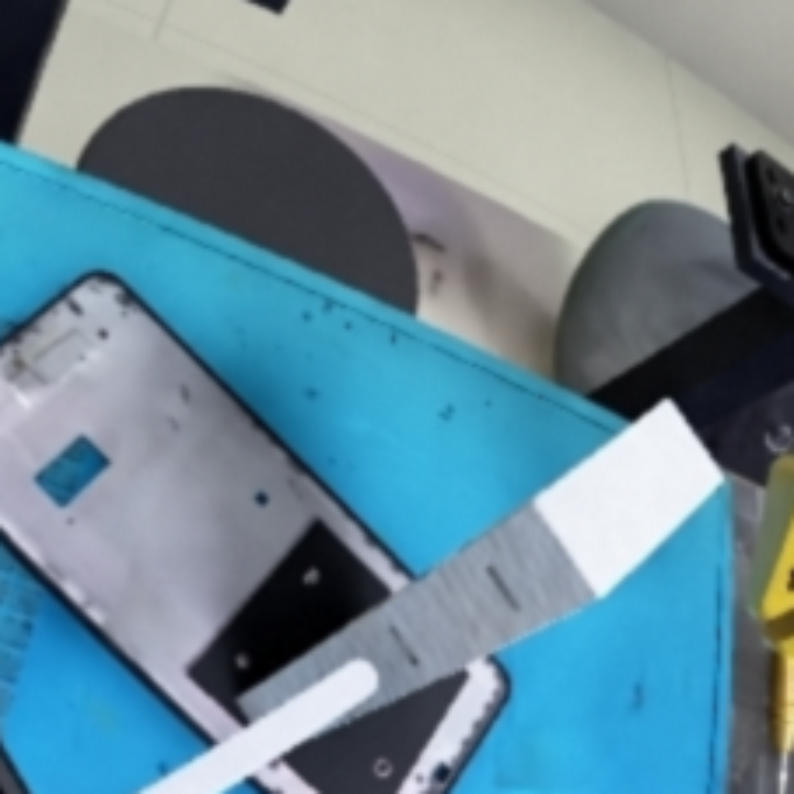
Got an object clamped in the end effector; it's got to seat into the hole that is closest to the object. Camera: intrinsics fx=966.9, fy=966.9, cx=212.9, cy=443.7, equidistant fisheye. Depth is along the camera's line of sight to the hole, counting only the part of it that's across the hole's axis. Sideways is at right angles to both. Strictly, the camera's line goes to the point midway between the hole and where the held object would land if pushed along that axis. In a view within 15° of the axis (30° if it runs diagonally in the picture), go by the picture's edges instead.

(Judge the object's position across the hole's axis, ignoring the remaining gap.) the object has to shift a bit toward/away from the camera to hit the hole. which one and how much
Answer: toward, 3.4 mm

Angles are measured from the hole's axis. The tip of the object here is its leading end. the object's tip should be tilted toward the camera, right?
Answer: no

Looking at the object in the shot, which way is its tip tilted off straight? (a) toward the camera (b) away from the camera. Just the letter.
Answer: a
